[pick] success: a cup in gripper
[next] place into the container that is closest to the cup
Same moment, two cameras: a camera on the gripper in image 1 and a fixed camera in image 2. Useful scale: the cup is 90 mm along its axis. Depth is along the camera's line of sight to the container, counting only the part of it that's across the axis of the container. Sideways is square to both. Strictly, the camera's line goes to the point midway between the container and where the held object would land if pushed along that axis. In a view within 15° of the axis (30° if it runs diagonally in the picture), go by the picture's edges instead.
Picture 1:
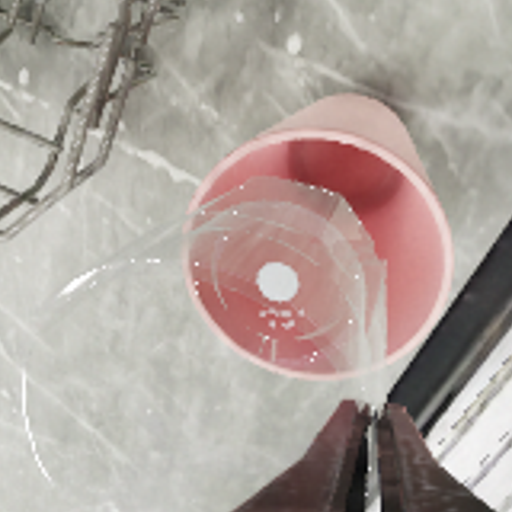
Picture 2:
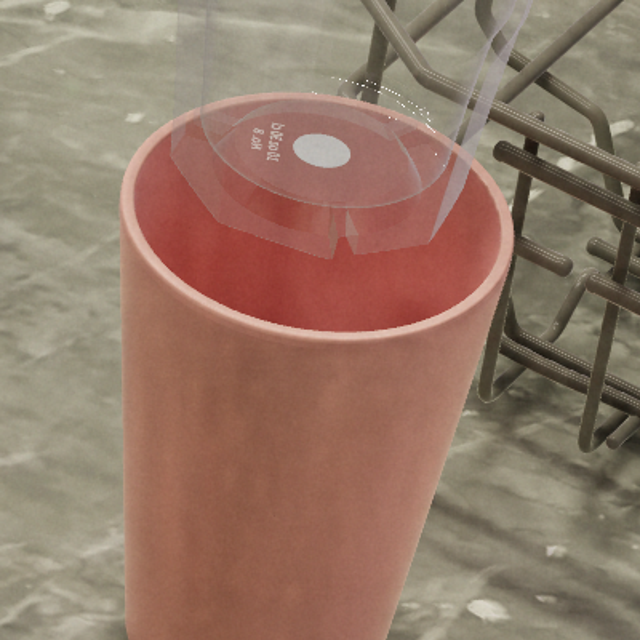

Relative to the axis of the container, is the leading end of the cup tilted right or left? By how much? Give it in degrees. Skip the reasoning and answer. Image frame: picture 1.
4 deg right

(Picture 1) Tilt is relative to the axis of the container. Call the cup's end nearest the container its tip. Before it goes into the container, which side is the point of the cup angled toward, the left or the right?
It's angled toward the right.

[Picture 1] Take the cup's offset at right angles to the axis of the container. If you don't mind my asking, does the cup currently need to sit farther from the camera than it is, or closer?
closer

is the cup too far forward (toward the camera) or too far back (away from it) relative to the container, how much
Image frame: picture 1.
too far back, 5.1 mm

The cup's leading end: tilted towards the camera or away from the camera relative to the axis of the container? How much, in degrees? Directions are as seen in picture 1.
1 deg away

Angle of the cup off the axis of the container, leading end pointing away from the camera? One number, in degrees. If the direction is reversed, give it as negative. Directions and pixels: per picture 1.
1

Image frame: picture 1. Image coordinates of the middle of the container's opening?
[314, 265]

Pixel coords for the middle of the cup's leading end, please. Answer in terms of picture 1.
[282, 274]

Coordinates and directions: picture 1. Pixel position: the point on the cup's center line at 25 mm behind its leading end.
[262, 309]

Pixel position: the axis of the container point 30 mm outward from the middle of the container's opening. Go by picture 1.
[300, 309]

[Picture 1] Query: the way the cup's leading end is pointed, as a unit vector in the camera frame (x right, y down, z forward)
[0.08, -0.47, 0.88]

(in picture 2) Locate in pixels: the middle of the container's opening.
[318, 212]

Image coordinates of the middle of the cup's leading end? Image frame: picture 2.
[317, 173]

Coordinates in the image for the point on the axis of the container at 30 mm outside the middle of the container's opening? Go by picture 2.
[335, 105]

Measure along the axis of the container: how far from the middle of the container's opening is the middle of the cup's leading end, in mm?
3.2 mm

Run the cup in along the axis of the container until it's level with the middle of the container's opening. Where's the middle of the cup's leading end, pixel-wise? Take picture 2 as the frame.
[315, 184]

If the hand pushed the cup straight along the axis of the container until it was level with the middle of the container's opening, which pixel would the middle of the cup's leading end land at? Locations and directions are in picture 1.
[284, 270]

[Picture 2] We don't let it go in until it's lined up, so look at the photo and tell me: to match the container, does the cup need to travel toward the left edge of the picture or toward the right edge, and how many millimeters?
Toward the right edge, 1.6 mm

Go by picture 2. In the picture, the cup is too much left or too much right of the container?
Too much left

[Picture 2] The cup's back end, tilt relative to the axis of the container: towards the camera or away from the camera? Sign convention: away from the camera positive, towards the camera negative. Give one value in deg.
4
